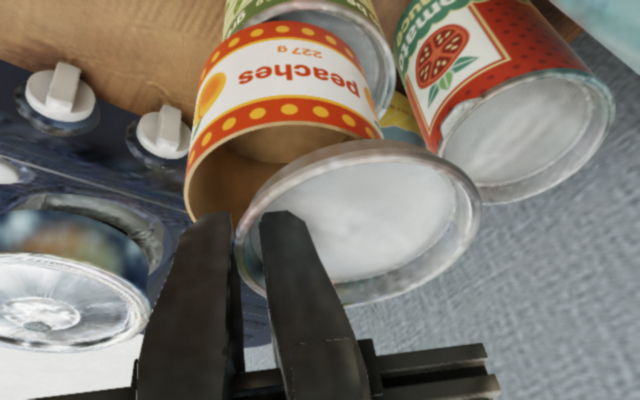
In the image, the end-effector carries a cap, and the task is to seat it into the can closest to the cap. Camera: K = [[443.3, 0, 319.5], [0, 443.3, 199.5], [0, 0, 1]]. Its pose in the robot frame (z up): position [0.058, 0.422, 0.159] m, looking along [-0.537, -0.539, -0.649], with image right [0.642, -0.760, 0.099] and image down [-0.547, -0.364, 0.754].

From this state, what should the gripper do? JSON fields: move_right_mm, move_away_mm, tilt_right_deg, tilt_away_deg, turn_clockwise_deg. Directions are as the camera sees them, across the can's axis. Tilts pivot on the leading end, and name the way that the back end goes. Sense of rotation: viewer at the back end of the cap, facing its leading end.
{"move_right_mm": -17.1, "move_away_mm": 6.2, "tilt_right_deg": -4, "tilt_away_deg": 1, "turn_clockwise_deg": 0}
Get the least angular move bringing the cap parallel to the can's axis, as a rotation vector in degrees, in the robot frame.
[-2, -3, 0]
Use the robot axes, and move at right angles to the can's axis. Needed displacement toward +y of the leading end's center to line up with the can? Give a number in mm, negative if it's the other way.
8
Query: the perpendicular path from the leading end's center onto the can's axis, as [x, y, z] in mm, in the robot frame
[-16.5, 7.7, 0.0]
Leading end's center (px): [352, 220]
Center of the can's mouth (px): [292, 201]
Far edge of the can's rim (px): [303, 256]
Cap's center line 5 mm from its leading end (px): [356, 234]
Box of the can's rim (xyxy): [187, 123, 390, 257]
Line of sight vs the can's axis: 49°
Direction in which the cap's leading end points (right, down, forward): [-0.16, -0.74, 0.66]
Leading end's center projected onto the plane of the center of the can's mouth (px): [345, 181]
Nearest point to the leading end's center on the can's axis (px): [295, 241]
